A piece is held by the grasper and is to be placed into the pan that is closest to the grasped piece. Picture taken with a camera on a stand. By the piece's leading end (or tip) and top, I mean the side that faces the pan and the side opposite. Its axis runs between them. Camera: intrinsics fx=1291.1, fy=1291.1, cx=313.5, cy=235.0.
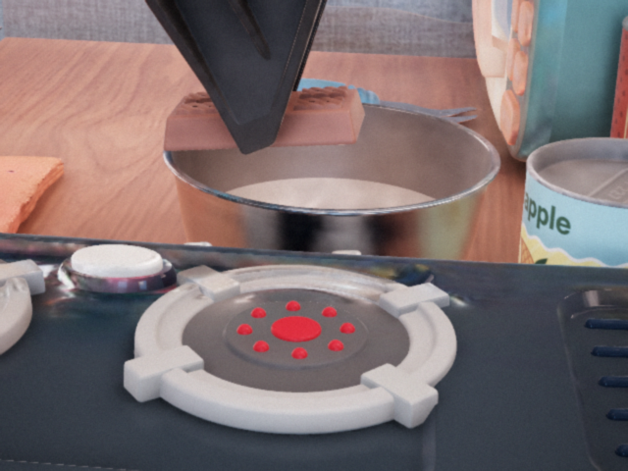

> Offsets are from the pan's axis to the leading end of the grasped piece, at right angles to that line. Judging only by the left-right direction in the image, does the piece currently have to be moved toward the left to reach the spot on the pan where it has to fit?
No
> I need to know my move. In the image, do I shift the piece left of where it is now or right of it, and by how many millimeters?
Right of it, 23 mm
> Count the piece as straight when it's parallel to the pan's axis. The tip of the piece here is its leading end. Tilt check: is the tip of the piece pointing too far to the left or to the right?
right
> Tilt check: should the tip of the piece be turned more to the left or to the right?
left
